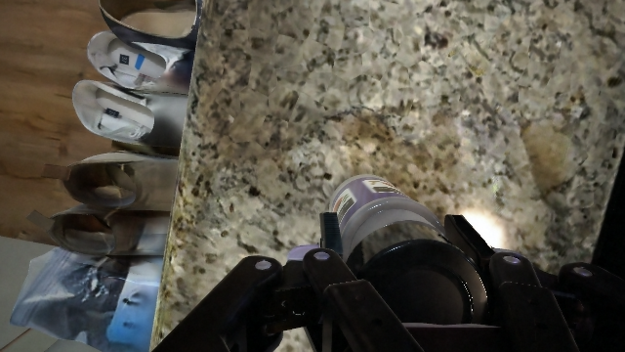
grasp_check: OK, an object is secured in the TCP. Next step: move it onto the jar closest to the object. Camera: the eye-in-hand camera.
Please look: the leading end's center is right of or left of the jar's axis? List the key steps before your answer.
Leading end at (403, 283), jar at (406, 270)
Gap along the axis ≈ 6.7 mm
Pushed straight on, it lands at (398, 276)
Its miss has a component of 7.3 px left
Scale that way ≈ 2.64 px/mm
Offset = 7.3 / 2.64 = 2.8 mm
Answer: Left
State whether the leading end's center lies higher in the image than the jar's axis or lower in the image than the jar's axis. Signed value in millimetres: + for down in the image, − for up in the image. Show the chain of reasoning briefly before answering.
Leading end at (403, 283), jar at (406, 270)
Gap along the axis ≈ 6.7 mm
Pushed straight on, it lands at (398, 276)
Its miss has a component of 6.4 px down in the image
Scale that way ≈ 2.54 px/mm
Offset = 6.4 / 2.54 = 2.5 mm
Answer: 2.5
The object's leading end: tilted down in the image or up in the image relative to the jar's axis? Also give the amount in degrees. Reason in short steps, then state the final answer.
Leading end at (403, 283)
20 mm back along its center line: (418, 308)
If it were straight, that would be at (419, 309)
The difference has a component of 1.1 px up in the image
At about 3.06 px/mm, that's 1.1 / 3.06 = 0.4 mm
Its tail end leans asin(0.4 / 20) = 1° that way, so its leading end points down in the image
Answer: 1° down
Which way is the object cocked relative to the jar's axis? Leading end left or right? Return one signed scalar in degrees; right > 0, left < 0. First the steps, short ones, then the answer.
Leading end at (403, 283)
20 mm back along its center line: (418, 308)
If it were straight, that would be at (419, 309)
The difference has a component of 0.2 px left
At about 3.21 px/mm, that's 0.2 / 3.21 = 0.1 mm
Its tail end leans asin(0.1 / 20) = 0° that way
Answer: 0
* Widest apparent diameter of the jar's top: 103 px
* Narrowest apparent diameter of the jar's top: 97 px
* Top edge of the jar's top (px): (408, 219)
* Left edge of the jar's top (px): (354, 270)
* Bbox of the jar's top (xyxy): [355, 220, 457, 318]
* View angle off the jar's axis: 25°
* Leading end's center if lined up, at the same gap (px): (411, 277)
